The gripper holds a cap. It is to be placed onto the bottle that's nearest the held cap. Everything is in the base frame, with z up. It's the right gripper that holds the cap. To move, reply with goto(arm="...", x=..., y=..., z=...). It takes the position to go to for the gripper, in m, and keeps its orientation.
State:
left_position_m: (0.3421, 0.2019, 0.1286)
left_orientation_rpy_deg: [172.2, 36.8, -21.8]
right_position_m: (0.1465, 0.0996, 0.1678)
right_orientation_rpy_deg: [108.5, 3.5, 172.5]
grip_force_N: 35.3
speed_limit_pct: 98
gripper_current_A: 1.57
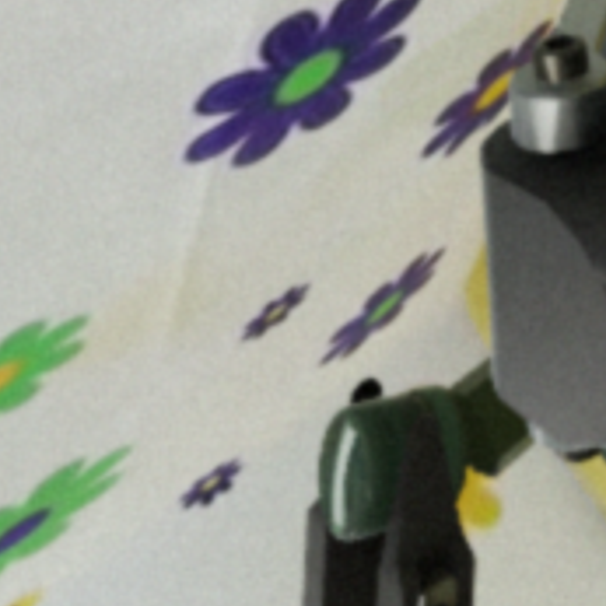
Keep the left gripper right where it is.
goto(arm="left", x=0.3421, y=0.2019, z=0.1286)
